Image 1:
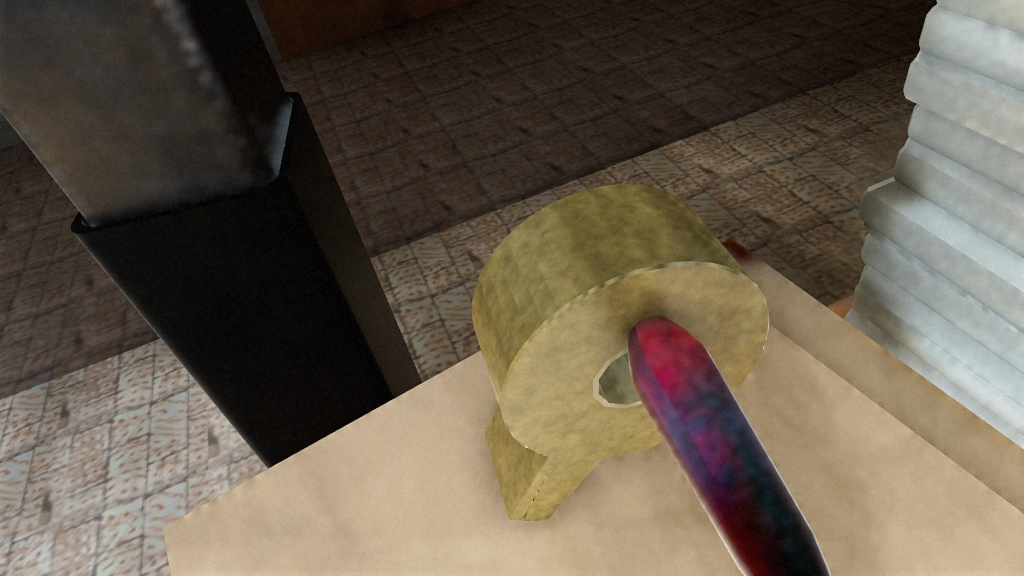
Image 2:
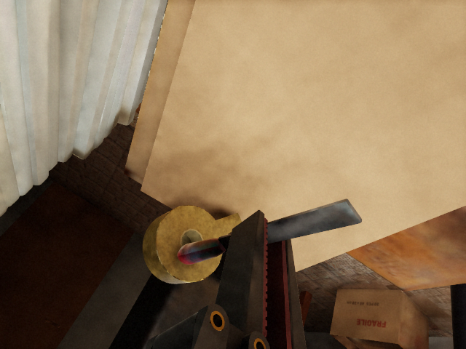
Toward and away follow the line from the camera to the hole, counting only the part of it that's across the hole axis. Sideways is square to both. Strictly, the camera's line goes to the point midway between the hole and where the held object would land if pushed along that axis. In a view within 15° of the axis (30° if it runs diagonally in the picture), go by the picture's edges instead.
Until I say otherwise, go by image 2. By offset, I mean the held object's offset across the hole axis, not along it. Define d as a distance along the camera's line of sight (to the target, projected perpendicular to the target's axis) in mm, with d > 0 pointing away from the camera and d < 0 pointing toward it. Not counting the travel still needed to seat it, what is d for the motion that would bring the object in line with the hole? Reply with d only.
12.6
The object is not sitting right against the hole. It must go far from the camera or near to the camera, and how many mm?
Far from the camera, by 12.6 mm.
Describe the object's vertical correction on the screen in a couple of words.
Move it up
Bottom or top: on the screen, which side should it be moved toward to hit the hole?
top
